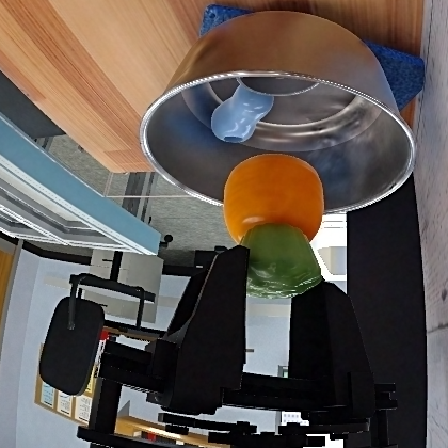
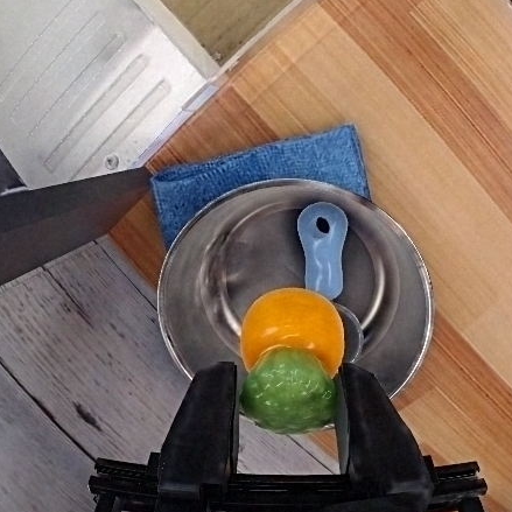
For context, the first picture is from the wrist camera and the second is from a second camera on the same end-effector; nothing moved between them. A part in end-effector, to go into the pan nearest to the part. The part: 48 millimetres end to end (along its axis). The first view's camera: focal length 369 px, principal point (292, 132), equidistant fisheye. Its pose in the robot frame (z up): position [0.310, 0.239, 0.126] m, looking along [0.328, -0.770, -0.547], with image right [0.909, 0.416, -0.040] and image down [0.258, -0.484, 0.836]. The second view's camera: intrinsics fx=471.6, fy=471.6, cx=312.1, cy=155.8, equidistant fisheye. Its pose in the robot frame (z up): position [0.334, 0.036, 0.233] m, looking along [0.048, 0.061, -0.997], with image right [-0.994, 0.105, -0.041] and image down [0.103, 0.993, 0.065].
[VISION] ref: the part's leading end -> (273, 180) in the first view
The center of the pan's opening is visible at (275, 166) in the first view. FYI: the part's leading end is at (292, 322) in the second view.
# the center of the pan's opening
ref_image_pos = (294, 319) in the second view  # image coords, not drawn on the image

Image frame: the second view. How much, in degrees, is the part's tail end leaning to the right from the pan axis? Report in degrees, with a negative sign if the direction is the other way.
+6
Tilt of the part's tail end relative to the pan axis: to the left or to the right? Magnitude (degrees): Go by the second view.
right, 6°
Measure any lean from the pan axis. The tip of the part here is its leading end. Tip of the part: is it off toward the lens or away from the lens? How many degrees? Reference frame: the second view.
Toward the lens, 13°
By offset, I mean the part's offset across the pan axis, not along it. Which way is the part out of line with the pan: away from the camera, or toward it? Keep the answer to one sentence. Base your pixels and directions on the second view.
It is out of line toward the camera.
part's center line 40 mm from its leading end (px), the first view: (273, 269)
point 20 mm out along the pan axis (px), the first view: (272, 212)
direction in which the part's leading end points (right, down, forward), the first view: [-0.03, -0.68, 0.73]
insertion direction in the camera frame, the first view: [0.04, -0.84, 0.55]
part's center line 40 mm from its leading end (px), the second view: (291, 395)
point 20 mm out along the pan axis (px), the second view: (290, 340)
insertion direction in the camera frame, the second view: [0.04, -0.07, 1.00]
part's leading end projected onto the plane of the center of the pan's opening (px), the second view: (294, 316)
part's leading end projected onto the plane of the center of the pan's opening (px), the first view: (274, 167)
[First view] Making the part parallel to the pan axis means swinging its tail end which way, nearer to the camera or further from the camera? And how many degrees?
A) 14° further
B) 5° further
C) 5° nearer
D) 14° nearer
A
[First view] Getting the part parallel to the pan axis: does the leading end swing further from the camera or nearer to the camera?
nearer
